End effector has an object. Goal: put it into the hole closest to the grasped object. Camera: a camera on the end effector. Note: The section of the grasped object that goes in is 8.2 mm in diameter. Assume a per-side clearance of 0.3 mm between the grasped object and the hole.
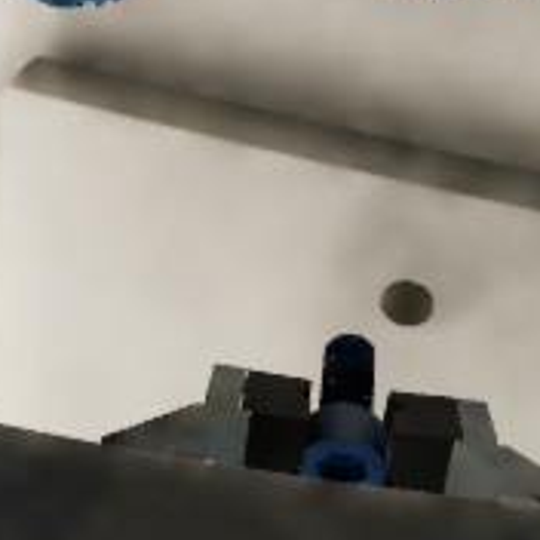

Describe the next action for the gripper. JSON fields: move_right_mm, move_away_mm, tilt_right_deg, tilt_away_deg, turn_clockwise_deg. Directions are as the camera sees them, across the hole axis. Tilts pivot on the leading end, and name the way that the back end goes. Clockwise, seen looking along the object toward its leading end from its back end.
{"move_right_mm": 7.0, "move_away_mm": -3.1, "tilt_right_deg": -7, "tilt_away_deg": 1, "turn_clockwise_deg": 0}
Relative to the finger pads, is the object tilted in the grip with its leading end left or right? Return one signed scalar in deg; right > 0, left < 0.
+1
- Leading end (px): (349, 352)
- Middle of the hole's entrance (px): (407, 304)
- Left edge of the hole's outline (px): (380, 297)
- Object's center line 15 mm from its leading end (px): (344, 411)
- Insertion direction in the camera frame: [0.13, -0.35, 0.93]
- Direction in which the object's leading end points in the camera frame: [0.00, -0.37, 0.93]
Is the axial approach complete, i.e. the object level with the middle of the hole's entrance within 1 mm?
No
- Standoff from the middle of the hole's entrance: 13 mm
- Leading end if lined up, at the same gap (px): (395, 349)
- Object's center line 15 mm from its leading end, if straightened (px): (331, 409)
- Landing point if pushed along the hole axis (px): (363, 307)
